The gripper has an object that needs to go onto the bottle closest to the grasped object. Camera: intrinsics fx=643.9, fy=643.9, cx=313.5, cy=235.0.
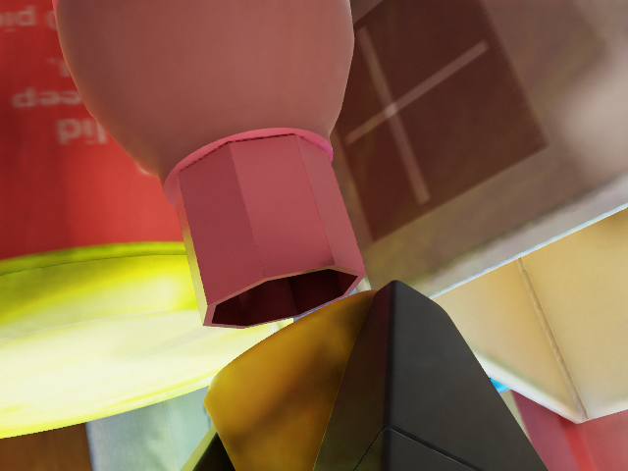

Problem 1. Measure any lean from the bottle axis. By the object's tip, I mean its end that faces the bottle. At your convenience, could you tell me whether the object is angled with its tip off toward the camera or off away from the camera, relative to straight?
Toward

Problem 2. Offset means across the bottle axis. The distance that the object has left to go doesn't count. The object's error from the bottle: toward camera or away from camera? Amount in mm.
Toward camera, 3.6 mm.

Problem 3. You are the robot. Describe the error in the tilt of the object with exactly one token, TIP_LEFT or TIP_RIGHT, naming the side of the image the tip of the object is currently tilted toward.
TIP_LEFT

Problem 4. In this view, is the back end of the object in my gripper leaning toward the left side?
No
